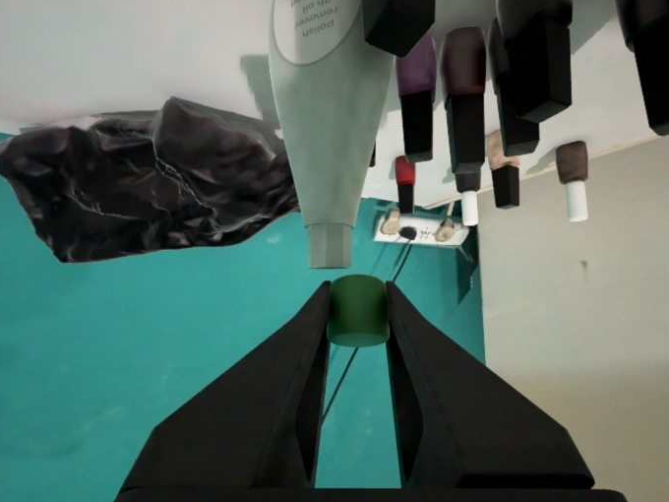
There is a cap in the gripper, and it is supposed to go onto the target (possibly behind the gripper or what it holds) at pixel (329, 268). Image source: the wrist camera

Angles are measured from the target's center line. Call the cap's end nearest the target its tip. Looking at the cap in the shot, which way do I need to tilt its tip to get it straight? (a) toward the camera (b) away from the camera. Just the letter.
a
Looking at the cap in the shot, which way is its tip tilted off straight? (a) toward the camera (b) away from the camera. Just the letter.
b
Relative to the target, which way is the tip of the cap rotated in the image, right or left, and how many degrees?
Right, 2 degrees
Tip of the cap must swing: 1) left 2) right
1
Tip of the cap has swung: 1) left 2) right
2
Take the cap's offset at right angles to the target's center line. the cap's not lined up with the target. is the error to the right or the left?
to the right
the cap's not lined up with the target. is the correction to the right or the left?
to the left
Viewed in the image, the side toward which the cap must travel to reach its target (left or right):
Left
